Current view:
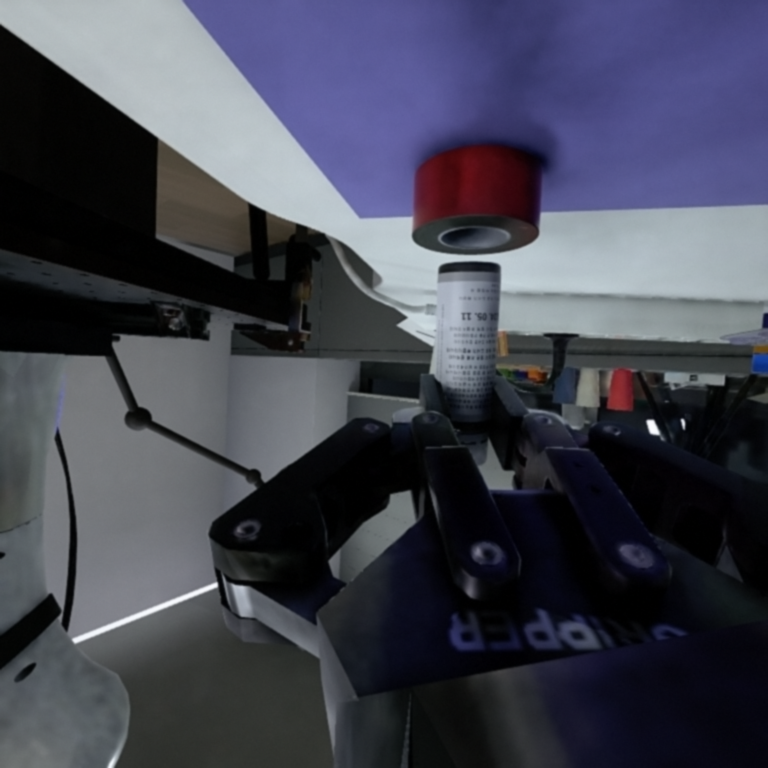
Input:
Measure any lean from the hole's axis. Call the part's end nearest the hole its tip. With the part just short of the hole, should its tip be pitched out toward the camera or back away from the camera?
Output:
Back away from the camera
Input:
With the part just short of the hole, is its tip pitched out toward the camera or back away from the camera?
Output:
Out toward the camera
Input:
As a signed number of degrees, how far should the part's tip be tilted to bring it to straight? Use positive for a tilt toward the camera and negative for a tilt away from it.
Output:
-8°
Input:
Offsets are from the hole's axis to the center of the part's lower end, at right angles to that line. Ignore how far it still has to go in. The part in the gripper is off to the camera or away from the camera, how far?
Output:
To the camera, 16.4 mm.
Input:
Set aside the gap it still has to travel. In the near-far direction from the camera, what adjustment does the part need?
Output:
Move it farther from the camera.
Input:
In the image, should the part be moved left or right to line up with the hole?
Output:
Right
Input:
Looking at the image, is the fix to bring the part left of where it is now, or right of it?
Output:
The fix is to bring it right.
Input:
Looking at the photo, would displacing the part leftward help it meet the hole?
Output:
No
